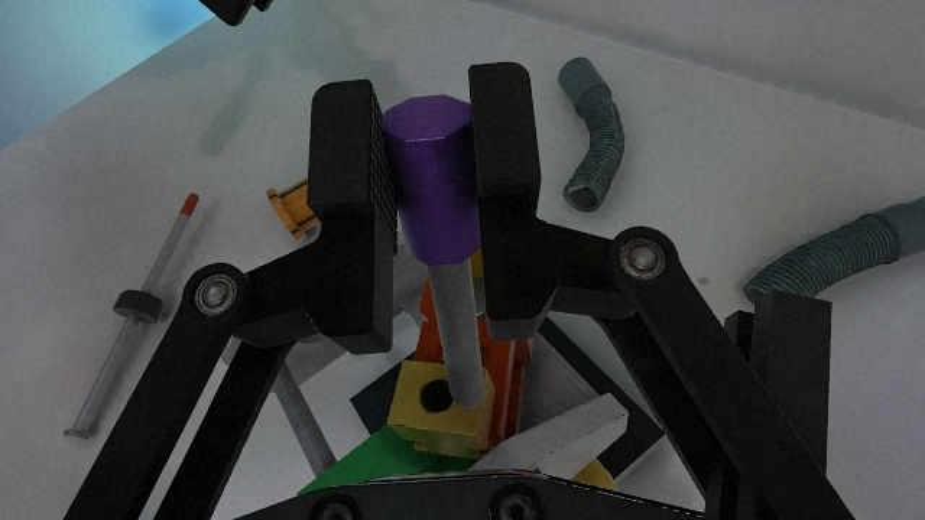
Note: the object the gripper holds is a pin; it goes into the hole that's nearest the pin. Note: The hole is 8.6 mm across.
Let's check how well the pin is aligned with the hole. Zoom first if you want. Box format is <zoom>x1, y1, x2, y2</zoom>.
<zoom>410, 330, 590, 510</zoom>
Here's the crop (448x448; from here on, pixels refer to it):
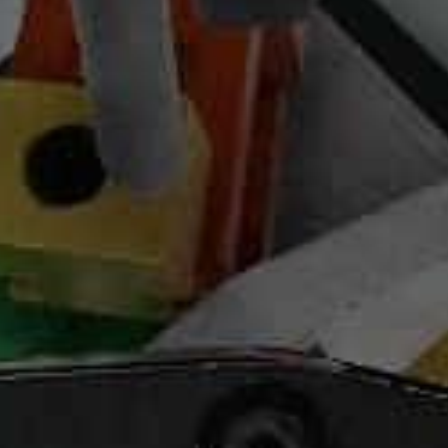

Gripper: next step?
Swing the pin's tail end 6.8° to the left and 10.8° toward the bottom of the picture, pivoting on its lower end. Shift the pin 9.9 mm to the left and 4.4 mm toward the top of the picture. Then slide it straight in.

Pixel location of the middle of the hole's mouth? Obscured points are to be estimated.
[66, 164]

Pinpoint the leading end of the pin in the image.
[145, 175]

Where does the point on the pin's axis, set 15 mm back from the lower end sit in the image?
[132, 86]

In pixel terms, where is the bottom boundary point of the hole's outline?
[64, 205]

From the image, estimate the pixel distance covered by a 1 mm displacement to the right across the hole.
9.2

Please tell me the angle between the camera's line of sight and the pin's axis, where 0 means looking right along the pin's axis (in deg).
31.4

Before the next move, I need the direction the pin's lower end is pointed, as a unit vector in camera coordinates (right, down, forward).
[0.09, 0.72, 0.68]

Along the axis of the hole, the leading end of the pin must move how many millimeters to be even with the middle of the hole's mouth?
6.6 mm

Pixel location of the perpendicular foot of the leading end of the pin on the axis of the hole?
[49, 141]

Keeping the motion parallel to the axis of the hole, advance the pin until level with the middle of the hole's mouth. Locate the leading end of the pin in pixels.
[158, 198]
